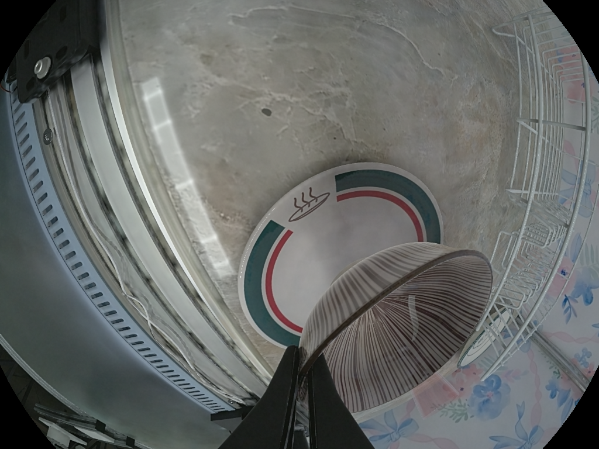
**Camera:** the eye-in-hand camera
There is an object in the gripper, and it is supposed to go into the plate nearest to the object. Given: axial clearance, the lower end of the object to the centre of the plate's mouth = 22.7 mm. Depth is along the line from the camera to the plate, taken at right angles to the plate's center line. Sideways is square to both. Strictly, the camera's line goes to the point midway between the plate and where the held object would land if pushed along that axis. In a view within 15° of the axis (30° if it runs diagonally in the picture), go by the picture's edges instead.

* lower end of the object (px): [361, 288]
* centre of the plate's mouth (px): [358, 282]
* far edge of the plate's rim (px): [390, 326]
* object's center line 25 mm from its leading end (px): [380, 313]
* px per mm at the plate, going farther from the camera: 0.9
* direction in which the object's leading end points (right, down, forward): [-0.23, -0.36, 0.90]
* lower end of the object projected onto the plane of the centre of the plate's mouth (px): [347, 269]
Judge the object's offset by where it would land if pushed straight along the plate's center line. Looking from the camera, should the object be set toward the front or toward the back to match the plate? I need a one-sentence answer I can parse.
It should be set toward the back.
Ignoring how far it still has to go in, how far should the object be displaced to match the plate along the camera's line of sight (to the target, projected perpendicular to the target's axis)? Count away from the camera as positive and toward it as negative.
+17 mm
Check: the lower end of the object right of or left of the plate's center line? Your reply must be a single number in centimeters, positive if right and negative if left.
-0.1
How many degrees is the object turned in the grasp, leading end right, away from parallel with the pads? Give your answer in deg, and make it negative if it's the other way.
-16
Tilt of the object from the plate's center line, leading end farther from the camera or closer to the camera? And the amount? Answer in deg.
0°
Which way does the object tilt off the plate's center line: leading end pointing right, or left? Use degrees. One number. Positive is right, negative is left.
-1
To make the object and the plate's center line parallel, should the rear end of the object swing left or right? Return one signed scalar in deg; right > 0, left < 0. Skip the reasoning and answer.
-1
